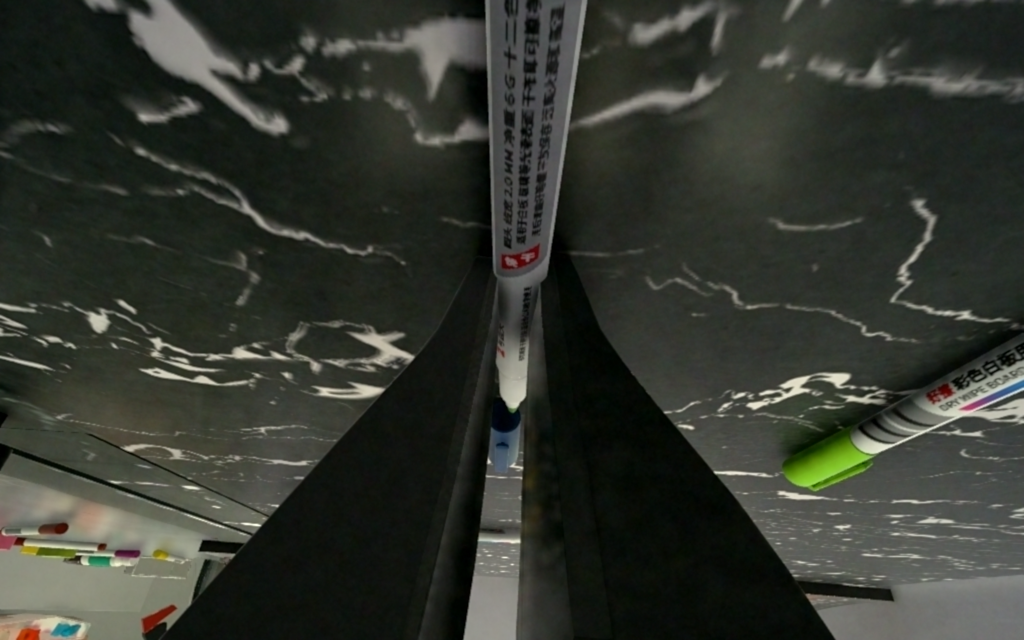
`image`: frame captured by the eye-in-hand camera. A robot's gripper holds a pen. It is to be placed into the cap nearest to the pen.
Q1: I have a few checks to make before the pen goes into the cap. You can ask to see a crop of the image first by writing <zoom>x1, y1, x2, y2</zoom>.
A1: <zoom>480, 360, 580, 460</zoom>
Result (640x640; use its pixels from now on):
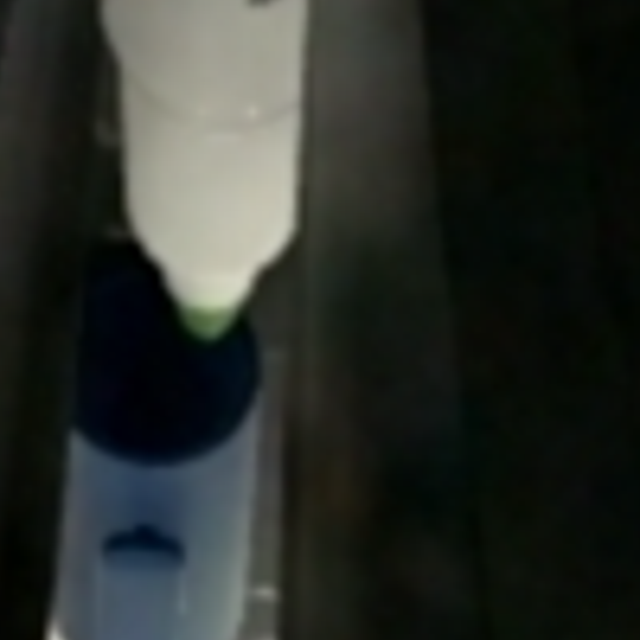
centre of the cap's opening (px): (156, 365)
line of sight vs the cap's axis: 21°
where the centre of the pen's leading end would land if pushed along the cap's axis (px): (205, 334)
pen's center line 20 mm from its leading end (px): (215, 171)
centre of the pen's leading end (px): (206, 325)
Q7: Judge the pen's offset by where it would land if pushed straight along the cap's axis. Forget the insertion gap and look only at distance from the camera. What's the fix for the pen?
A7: Move it toward the camera.
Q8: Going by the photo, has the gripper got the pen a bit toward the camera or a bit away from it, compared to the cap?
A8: A bit away from the camera, 1.8 mm.
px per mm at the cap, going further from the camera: 18.6
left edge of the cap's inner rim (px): (65, 359)
